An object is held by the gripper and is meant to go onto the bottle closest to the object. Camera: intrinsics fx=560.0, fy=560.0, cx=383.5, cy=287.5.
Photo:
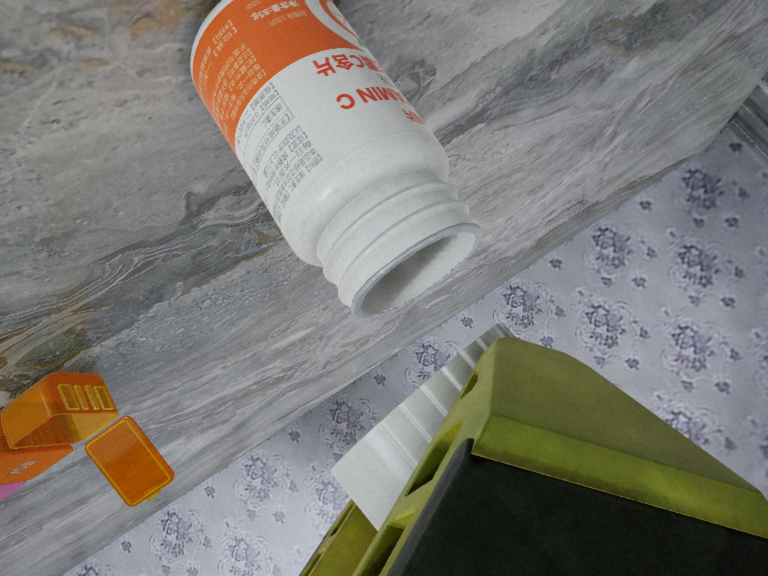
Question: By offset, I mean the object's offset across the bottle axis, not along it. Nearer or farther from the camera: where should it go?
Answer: farther

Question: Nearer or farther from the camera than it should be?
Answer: nearer

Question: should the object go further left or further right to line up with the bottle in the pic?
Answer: further right

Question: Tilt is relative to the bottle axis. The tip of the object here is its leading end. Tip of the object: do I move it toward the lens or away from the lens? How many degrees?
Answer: Away from the lens, 4.1°

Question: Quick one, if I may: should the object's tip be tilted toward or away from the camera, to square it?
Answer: Away

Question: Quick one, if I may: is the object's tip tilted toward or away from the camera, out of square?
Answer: Toward

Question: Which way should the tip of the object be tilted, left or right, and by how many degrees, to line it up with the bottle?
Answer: Right, 8.0 degrees
